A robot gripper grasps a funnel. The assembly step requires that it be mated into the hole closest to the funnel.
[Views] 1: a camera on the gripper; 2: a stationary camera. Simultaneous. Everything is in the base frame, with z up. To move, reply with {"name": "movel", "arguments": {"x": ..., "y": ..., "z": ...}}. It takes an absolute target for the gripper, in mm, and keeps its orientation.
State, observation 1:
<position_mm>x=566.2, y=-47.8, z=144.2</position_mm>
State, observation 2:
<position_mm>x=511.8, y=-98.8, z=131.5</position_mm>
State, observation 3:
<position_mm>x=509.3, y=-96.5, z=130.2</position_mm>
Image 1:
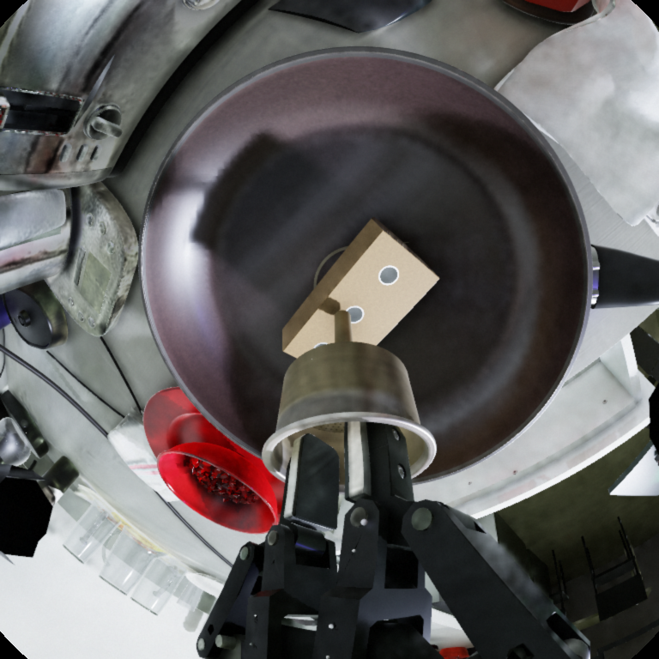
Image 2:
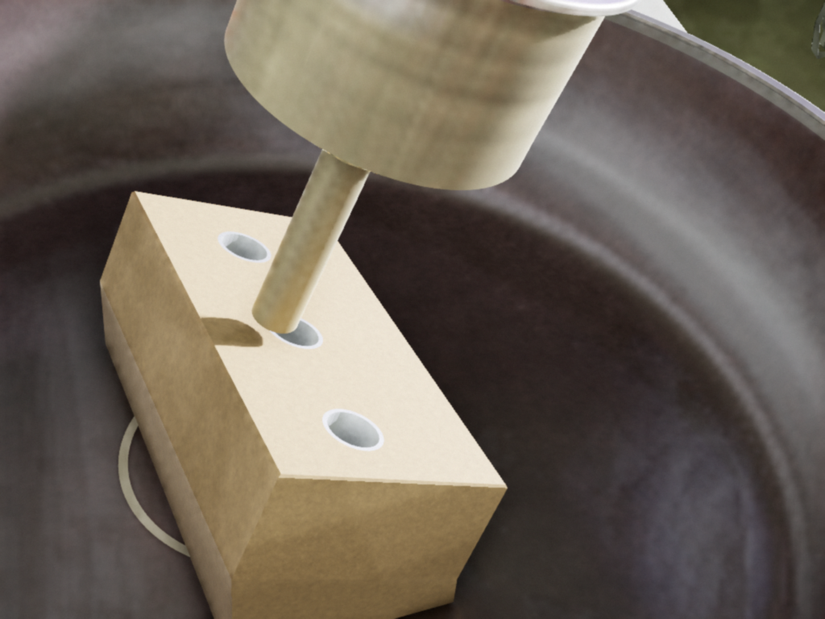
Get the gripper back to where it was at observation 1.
{"name": "movel", "arguments": {"x": 566.2, "y": -47.8, "z": 144.2}}

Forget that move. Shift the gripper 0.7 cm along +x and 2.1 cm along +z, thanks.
{"name": "movel", "arguments": {"x": 516.3, "y": -96.5, "z": 151.2}}
